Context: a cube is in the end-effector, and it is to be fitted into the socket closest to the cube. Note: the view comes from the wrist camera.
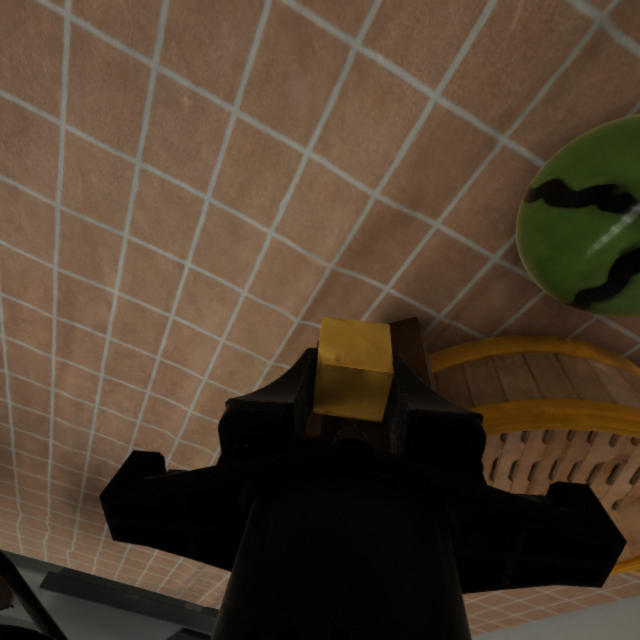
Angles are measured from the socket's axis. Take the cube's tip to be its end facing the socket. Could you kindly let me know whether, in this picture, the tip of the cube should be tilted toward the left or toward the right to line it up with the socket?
The tip should be tilted toward the right.

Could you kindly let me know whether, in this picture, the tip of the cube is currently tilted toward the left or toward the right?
The tip is tilted toward the left.

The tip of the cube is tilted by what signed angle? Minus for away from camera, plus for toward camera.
-10.0°

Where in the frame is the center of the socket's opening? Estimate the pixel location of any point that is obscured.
[354, 402]

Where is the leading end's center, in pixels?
[348, 391]

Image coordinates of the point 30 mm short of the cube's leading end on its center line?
[355, 349]

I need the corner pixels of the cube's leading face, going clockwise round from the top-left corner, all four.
[319, 364], [379, 371], [382, 422], [312, 414]

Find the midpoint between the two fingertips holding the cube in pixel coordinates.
[351, 369]

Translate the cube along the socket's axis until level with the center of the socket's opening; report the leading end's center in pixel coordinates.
[354, 403]

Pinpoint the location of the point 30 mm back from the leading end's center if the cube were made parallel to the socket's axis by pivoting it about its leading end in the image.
[328, 350]
